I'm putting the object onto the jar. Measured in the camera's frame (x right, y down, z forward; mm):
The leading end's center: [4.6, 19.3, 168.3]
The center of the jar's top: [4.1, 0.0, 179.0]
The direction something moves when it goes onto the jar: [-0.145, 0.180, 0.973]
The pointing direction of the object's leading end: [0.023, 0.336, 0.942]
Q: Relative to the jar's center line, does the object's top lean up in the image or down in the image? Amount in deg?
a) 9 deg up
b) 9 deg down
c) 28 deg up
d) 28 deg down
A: a

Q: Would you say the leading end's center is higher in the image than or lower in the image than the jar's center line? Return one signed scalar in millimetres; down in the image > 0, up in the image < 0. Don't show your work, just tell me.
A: 20.9

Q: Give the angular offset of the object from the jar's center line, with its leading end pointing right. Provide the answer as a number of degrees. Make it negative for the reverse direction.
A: 10

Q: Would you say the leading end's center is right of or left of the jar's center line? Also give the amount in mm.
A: 0.5 mm left
